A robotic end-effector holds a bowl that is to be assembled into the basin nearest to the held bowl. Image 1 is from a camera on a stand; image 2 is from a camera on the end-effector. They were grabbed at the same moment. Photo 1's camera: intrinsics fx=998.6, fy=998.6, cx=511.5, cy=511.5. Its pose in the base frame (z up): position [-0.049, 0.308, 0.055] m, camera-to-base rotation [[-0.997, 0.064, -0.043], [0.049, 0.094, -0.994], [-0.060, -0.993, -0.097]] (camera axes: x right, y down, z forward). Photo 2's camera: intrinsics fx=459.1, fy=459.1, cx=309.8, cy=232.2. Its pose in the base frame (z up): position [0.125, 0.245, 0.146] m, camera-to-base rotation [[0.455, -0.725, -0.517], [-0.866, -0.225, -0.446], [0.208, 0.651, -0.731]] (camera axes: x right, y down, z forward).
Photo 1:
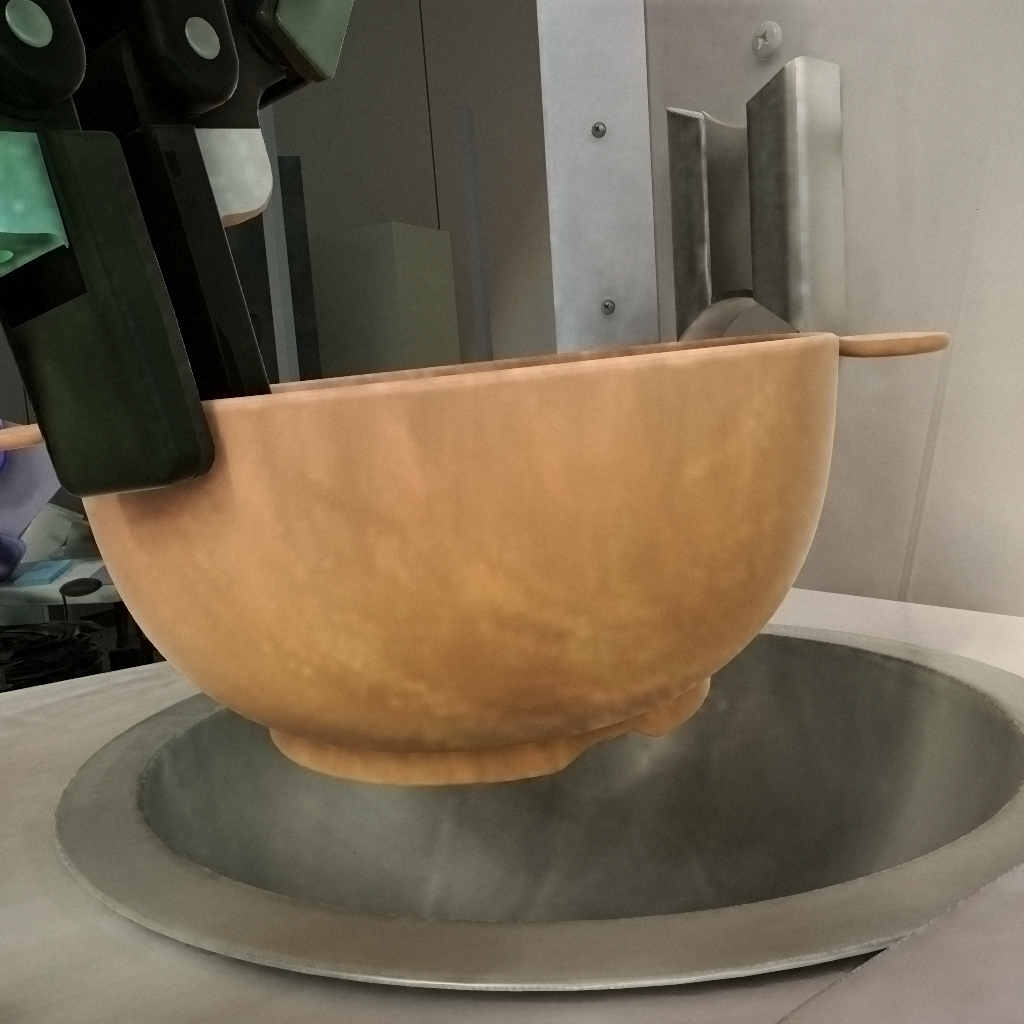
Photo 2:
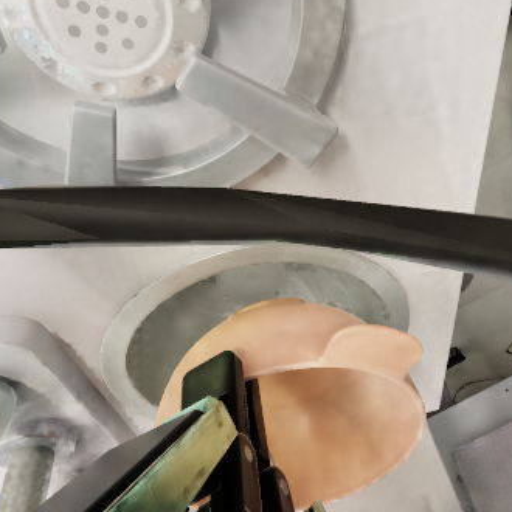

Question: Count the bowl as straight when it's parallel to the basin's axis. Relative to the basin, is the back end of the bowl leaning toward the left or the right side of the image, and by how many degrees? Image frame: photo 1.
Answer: Toward the left side, 2.7 degrees

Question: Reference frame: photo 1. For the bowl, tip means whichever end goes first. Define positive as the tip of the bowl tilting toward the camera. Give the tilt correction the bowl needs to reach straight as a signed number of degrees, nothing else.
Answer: 3.3

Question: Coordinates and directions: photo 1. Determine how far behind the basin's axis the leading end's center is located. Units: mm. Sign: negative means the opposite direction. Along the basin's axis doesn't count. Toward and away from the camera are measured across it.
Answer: -0.2
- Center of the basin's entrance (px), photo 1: (572, 719)
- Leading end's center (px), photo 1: (491, 695)
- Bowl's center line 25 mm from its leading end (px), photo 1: (475, 555)
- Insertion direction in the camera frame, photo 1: [0.06, 0.99, 0.10]
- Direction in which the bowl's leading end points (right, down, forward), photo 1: [0.11, 0.98, 0.15]
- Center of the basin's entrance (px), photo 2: (265, 355)
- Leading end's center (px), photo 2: (278, 348)
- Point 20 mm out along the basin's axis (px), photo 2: (271, 387)
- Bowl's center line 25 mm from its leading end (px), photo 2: (285, 389)
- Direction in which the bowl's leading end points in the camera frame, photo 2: [-0.18, -0.60, 0.78]
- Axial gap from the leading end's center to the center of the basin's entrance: 5.2 mm
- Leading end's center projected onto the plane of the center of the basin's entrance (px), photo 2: (277, 339)
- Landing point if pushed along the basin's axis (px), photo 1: (493, 724)
